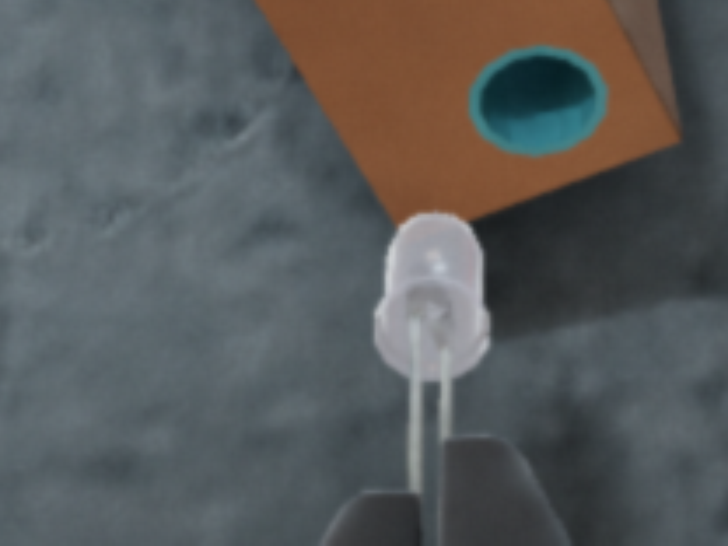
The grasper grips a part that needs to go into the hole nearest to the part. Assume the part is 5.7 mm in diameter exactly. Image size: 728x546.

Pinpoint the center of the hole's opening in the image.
(538, 101)
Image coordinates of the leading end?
(436, 234)
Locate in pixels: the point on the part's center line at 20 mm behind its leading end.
(423, 492)
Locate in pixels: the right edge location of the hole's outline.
(596, 96)
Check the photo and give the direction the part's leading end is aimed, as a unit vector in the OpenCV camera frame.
[0.01, -0.38, 0.93]
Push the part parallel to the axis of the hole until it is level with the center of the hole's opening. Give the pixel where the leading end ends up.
(431, 145)
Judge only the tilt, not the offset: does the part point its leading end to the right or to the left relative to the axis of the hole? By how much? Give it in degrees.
right, 3 degrees
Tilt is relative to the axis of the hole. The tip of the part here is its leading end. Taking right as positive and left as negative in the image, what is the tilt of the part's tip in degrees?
3°
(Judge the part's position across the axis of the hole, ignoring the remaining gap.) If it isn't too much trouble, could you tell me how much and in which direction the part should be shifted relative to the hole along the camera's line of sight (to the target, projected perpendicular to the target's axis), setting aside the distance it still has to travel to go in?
2.4 mm toward the camera
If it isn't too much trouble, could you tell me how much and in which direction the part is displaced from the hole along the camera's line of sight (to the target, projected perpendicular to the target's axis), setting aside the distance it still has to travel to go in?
2.4 mm away from the camera
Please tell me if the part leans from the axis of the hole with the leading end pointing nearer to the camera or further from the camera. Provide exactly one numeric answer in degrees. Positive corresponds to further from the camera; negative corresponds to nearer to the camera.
8
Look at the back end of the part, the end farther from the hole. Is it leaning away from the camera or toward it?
Toward it
